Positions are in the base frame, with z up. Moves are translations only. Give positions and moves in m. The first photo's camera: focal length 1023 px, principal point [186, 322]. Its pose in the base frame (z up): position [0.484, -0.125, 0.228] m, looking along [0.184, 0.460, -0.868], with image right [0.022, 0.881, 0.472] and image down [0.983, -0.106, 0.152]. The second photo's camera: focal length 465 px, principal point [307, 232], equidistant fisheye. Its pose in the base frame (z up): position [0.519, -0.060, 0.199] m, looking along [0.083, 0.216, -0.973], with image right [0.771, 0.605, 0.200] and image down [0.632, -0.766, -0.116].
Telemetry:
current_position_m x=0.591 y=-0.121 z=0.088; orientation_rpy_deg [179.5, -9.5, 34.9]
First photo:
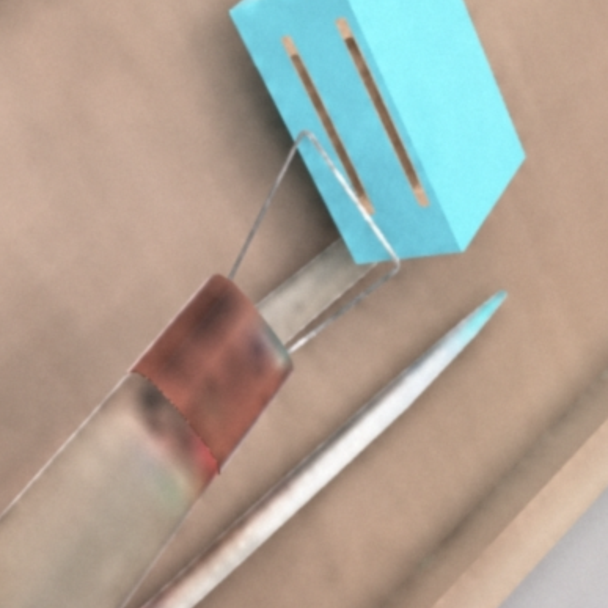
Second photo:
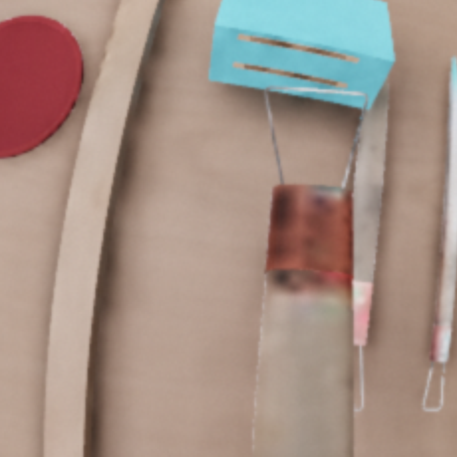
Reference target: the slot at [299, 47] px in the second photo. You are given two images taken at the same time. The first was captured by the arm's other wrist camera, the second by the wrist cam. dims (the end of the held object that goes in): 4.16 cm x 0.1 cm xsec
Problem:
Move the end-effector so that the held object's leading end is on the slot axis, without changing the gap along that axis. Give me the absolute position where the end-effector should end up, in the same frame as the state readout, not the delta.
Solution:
x=0.584 y=-0.125 z=0.089
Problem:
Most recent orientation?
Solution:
[179.5, -9.5, 34.9]
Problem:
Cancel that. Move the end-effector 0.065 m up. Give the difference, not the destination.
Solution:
x=0.000 y=0.000 z=0.065
